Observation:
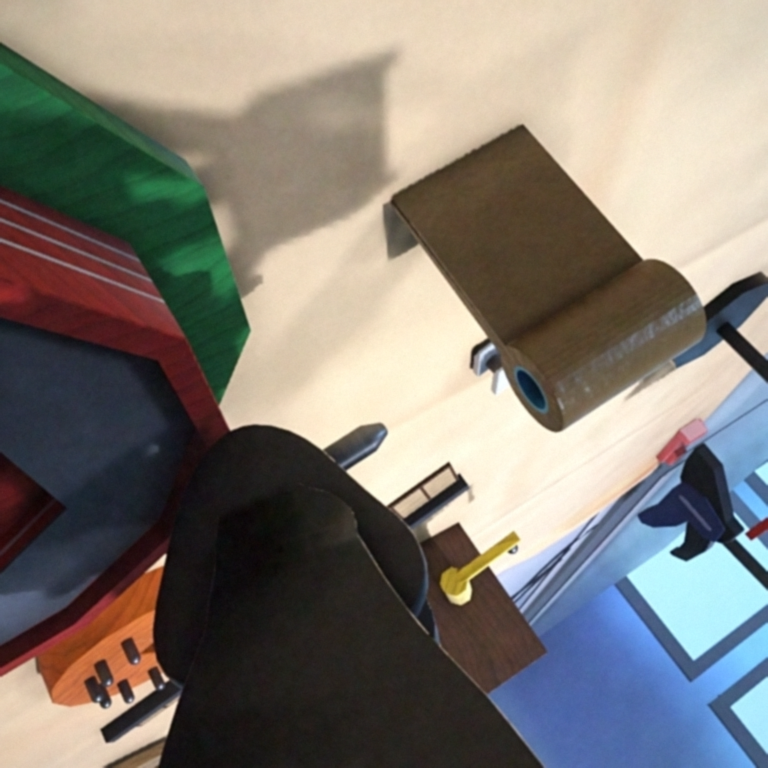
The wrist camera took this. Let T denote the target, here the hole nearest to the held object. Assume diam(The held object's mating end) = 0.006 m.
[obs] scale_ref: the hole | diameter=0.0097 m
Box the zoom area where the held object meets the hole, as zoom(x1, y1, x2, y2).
zoom(300, 150, 630, 480)
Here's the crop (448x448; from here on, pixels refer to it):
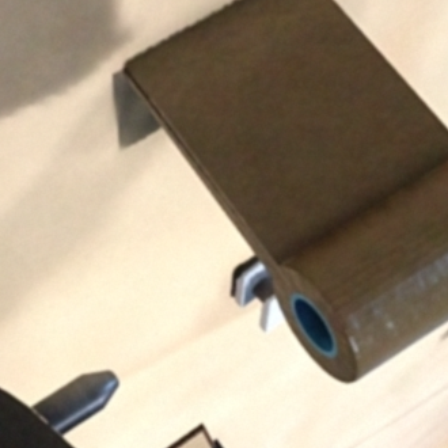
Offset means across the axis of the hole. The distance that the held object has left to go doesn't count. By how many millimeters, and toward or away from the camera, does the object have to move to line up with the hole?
5.7 mm away from the camera.
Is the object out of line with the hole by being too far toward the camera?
Yes
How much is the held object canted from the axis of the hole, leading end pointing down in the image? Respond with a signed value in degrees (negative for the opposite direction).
-1
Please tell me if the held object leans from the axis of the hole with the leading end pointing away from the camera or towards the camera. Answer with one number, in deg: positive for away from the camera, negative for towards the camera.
1
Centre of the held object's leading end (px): x=115, y=376
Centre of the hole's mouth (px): x=313, y=325
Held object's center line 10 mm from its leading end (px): x=57, y=414
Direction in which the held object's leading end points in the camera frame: [0.83, -0.52, 0.21]
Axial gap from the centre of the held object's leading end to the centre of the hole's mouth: 31.5 mm
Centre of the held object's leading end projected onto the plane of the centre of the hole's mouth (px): x=291, y=267
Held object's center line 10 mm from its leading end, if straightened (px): x=56, y=413
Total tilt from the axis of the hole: 2°
